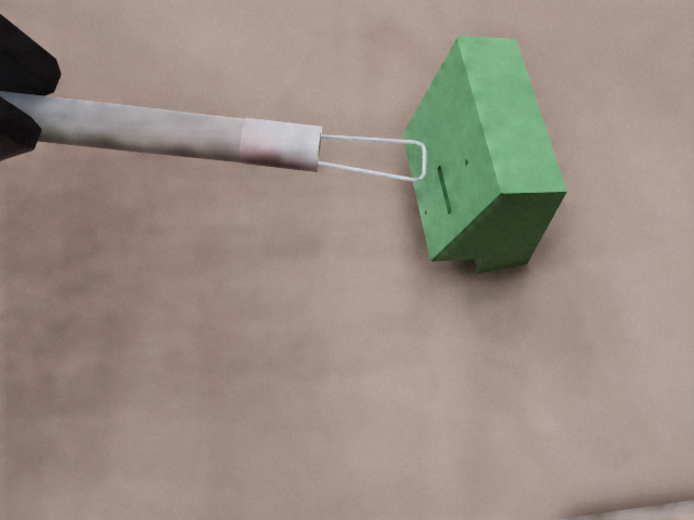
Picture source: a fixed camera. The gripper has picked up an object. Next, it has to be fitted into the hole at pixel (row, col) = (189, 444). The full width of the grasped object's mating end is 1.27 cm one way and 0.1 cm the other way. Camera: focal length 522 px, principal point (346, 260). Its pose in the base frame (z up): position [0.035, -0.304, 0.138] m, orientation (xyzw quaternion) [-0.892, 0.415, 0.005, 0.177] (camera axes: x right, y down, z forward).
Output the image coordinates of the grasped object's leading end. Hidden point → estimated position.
(426, 162)
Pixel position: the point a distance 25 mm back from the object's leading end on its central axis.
(332, 151)
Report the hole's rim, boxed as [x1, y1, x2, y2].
[437, 164, 451, 215]
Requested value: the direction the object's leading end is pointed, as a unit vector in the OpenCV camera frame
[0.99, 0.10, 0.03]
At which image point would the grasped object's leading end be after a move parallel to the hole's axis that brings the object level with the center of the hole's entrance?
(433, 162)
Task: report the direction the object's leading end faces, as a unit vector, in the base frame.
[0.58, -0.79, -0.21]
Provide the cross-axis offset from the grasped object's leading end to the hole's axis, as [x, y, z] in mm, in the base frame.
[-5.4, -7.9, 2.0]
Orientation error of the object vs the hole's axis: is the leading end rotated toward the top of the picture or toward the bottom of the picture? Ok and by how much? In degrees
7.2° down
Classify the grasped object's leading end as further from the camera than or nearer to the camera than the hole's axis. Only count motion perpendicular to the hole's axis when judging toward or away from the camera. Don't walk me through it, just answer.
further
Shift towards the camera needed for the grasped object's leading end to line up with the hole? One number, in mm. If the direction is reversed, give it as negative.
6.6
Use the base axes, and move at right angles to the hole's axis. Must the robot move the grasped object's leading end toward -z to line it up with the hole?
no
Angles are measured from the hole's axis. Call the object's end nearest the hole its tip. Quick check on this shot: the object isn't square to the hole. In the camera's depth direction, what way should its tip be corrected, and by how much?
Away from the camera, 15.4°
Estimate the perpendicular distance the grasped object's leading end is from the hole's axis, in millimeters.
9.7
